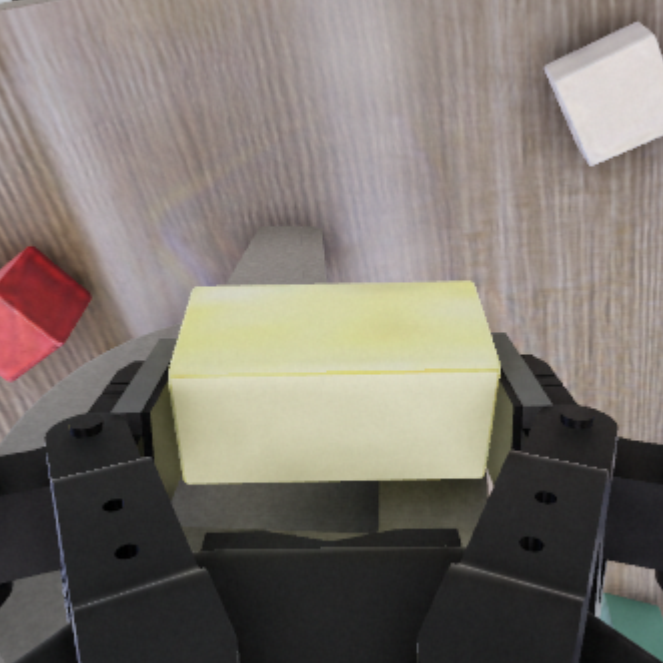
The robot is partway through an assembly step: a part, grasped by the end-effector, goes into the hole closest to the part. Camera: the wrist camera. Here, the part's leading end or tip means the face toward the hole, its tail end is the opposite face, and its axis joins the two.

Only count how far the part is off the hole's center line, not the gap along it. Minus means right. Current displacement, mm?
-22 mm
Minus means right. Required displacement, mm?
22 mm
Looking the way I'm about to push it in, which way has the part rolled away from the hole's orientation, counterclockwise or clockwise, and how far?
Counterclockwise, 4°.
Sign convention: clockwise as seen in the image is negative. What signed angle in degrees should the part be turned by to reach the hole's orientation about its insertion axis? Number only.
-4
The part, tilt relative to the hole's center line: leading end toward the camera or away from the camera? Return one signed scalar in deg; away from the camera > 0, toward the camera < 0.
-1
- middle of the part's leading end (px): [333, 431]
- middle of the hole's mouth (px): [233, 461]
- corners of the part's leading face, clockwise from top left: [205, 388], [461, 383], [484, 482], [182, 488]
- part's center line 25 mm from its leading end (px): [330, 339]
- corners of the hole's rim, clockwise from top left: [116, 402], [380, 410], [378, 534], [61, 521]
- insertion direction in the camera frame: [0.02, 0.86, 0.51]
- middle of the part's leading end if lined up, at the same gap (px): [229, 436]
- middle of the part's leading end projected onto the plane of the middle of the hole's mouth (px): [334, 457]
